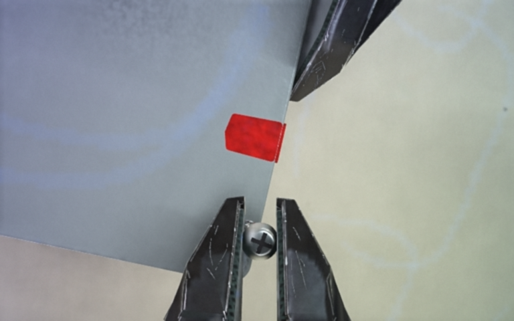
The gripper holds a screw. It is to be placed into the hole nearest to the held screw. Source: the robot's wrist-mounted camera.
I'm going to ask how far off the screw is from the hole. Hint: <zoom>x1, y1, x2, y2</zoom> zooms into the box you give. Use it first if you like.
<zoom>160, 130, 340, 310</zoom>
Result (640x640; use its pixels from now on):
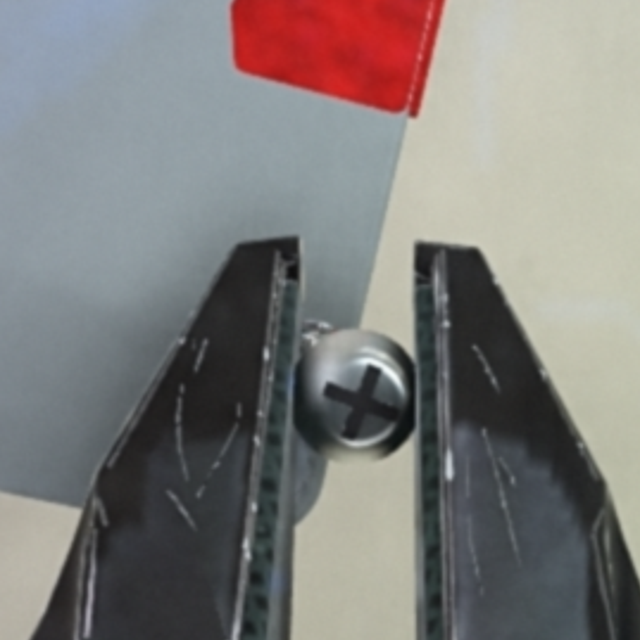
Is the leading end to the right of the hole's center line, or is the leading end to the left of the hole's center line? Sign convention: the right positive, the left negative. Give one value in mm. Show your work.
Leading end at [308, 351], hole at [246, 462]
Gap along the axis ≈ 1.5 mm
Pushed straight in, it lands at [306, 348]
Its miss has a component of 59.6 px to the right
Scale that way ≈ 15.25 px/mm
Offset = 59.6 / 15.25 = 3.9 mm
So: 3.9
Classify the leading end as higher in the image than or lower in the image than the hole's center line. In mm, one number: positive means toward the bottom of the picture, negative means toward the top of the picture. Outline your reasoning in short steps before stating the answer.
Leading end at [308, 351], hole at [246, 462]
Gap along the axis ≈ 1.5 mm
Pushed straight in, it lands at [306, 348]
Its miss has a component of 113.4 px toward the top of the picture
Scale that way ≈ 15.26 px/mm
Offset = 113.4 / 15.26 = 7.4 mm
So: -7.4
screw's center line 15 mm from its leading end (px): [339, 380]
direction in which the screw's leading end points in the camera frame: [-0.13, 0.01, 0.99]
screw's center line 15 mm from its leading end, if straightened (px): [337, 381]
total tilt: 1°
